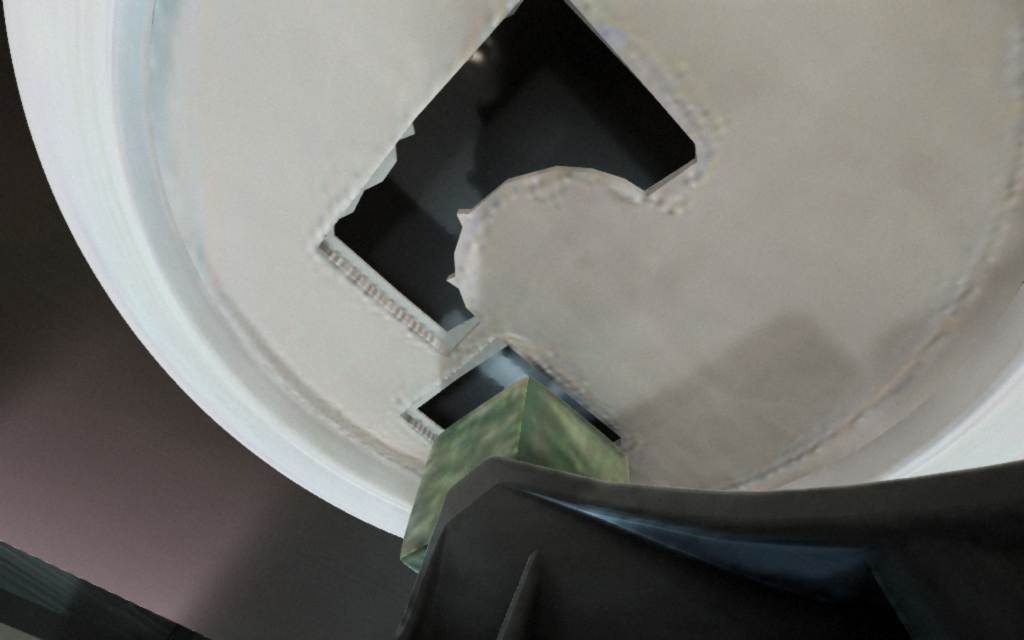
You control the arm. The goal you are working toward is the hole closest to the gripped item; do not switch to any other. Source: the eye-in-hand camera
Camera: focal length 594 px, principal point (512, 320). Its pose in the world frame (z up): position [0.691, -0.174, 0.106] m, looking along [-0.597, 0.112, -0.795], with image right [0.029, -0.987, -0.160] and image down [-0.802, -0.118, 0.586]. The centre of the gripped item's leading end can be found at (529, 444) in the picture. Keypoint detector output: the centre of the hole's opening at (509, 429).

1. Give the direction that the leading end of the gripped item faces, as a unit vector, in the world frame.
[0.01, 0.04, -1.00]

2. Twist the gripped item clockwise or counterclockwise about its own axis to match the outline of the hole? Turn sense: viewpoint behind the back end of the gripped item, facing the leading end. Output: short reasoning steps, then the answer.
Across its leading end, its midline runs from (477, 404) to (577, 480)
Matched to the hole, that would run from (475, 405) to (579, 479)
So it's rolled about 2° clockwise
Final answer: counterclockwise

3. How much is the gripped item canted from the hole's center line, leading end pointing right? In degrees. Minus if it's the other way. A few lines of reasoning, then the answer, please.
Leading end at (529, 444)
10 mm back along its center line: (524, 483)
If it were straight, that would be at (522, 482)
The difference has a component of 1.9 px right
At about 5.11 px/mm, that's 1.9 / 5.11 = 0.4 mm
Its back end leans asin(0.4 / 10) = 2° that way, so its leading end points left
Final answer: -2

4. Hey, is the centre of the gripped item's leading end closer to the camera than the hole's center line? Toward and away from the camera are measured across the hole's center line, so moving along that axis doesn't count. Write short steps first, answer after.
Leading end at (529, 444), hole at (509, 429)
Gap along the axis ≈ 4.1 mm
Pushed straight in, it lands at (532, 429)
Its miss has a component of 4.4 px closer to the camera
Scale that way ≈ 3.19 px/mm
Offset = 4.4 / 3.19 = 1.4 mm
Final answer: yes

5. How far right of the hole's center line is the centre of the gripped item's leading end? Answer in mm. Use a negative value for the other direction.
4.9

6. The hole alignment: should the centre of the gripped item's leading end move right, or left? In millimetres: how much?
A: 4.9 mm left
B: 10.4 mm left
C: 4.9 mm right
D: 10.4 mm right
A

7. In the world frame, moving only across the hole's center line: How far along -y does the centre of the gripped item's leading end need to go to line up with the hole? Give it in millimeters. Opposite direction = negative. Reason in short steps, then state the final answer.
Move right ≈ -4.9 mm, along [-0.10, -0.99, 0.00]
Move farther from the camera ≈ 1.4 mm, along [-0.99, 0.10, 0.00]
y: -4.9 × -0.99 + 1.4 × 0.1 = 5.0 mm
Final answer: -5.0

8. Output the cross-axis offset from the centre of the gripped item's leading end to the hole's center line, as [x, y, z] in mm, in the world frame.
[-0.9, 5.0, 0.0]

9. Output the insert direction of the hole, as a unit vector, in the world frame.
[0.00, 0.00, -1.00]

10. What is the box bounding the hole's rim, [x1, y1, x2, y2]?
[397, 337, 627, 502]

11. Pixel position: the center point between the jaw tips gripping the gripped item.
(537, 516)

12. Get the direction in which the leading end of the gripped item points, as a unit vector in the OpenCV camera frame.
[0.12, -0.60, 0.79]
